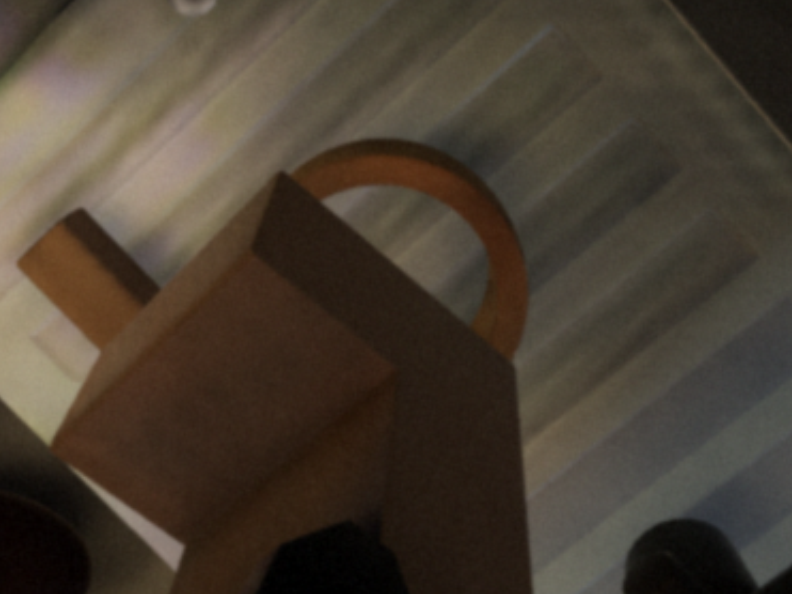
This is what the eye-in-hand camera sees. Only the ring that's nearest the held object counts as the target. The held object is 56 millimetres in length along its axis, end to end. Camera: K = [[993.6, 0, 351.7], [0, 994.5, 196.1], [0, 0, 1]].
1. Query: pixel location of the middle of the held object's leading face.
[304, 356]
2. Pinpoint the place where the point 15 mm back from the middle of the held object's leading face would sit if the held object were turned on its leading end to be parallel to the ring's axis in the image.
[287, 422]
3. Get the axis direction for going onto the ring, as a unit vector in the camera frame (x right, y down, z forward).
[0.05, -0.20, 0.98]
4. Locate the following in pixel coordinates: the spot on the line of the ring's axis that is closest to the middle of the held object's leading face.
[372, 418]
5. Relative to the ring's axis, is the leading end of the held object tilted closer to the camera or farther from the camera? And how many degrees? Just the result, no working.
15 deg closer
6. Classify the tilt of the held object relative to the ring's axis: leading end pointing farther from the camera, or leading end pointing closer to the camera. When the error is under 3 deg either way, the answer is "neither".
closer
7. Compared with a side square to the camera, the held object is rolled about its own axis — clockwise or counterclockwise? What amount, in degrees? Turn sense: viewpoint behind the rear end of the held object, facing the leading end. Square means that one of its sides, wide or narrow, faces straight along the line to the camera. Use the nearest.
30 deg clockwise
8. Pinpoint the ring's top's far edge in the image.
[357, 434]
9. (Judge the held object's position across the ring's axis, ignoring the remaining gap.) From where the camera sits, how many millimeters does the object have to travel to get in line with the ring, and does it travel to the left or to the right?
7 mm, to the right
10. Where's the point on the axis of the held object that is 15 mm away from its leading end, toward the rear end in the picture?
[279, 463]
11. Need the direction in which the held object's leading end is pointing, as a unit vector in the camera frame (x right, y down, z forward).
[0.10, -0.45, 0.89]
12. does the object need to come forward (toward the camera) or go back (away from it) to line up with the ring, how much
back, 5 mm
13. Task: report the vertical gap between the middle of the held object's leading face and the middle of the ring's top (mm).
38
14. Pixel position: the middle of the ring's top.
[381, 298]
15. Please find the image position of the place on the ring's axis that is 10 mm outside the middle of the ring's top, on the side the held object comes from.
[379, 323]
